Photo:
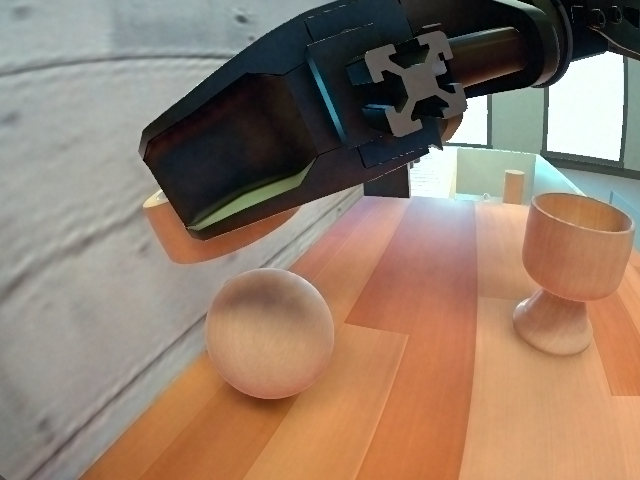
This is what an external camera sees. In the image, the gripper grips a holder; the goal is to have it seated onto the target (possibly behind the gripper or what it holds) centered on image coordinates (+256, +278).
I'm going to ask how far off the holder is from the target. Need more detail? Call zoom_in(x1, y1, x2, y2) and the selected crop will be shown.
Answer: zoom_in(90, 130, 340, 380)
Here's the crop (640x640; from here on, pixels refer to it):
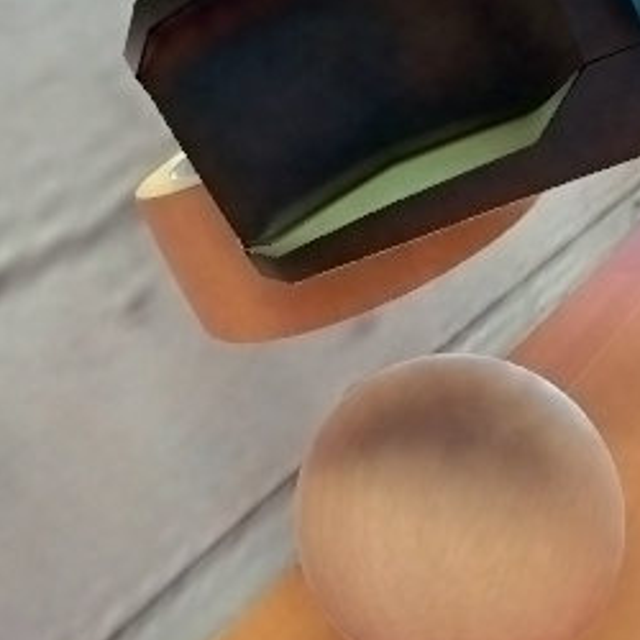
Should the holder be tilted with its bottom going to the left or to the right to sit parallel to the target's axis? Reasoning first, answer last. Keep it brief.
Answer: Bottom at (370, 234)
10 mm back along its center line: (332, 150)
If it were straight, that would be at (354, 144)
The difference has a component of 22.1 px to the left
At about 9.58 px/mm, that's 22.1 / 9.58 = 2.3 mm
Its upper end leans asin(2.3 / 10) = 13° that way, so its bottom points to the right
So: left
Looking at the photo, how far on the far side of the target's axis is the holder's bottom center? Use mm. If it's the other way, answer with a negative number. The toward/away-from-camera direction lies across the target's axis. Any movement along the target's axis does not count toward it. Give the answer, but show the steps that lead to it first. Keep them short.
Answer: Bottom at (370, 234), target at (426, 379)
Gap along the axis ≈ 16.1 mm
Pushed straight on, it lands at (396, 365)
Its miss has a component of 19.7 px further from the camera
Scale that way ≈ 4.25 px/mm
Offset = 19.7 / 4.25 = 4.6 mm
So: 4.6
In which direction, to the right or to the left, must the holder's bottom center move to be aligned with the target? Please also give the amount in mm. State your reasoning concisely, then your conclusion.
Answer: Bottom at (370, 234), target at (426, 379)
Gap along the axis ≈ 16.1 mm
Pushed straight on, it lands at (396, 365)
Its miss has a component of 26.6 px to the left
Scale that way ≈ 8.82 px/mm
Offset = 26.6 / 8.82 = 3.0 mm
So: 3.0 mm right
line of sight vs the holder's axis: 73°
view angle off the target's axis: 61°
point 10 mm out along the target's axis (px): (410, 297)
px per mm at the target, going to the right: 9.0
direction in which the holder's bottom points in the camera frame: [0.31, 0.85, 0.43]
